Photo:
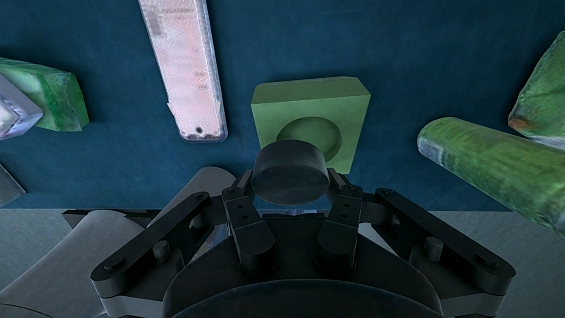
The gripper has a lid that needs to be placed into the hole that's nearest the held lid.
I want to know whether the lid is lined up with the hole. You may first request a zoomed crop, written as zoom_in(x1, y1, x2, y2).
zoom_in(180, 60, 380, 260)
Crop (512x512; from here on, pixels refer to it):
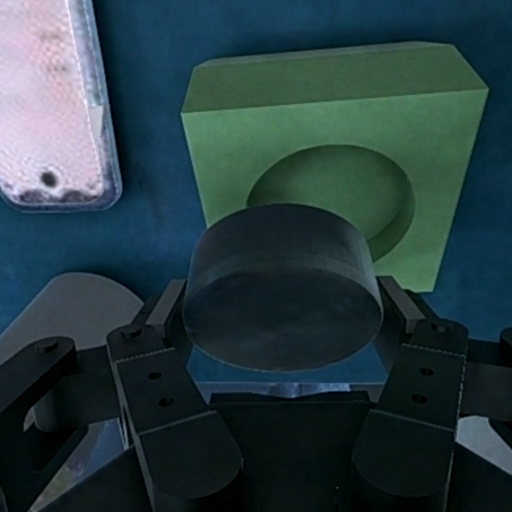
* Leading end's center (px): (280, 268)
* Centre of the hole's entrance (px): (329, 218)
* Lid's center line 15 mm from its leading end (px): (281, 304)
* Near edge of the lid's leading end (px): (269, 202)
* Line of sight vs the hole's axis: 41 deg
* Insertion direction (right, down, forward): [0.00, -0.70, 0.71]
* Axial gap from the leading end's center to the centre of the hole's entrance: 30.2 mm
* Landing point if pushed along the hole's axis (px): (278, 212)
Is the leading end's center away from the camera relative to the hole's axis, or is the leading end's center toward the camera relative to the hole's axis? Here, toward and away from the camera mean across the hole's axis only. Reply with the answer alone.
Toward
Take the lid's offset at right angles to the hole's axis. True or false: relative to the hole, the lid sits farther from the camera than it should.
False
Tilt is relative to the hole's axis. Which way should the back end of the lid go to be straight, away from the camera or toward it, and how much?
Toward the camera, 4 degrees.
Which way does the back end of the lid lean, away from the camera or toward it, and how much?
Away from the camera, 4 degrees.
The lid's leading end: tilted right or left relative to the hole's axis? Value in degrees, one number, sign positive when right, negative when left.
0
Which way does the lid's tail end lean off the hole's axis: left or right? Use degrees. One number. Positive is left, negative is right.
0
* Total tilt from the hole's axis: 4 deg
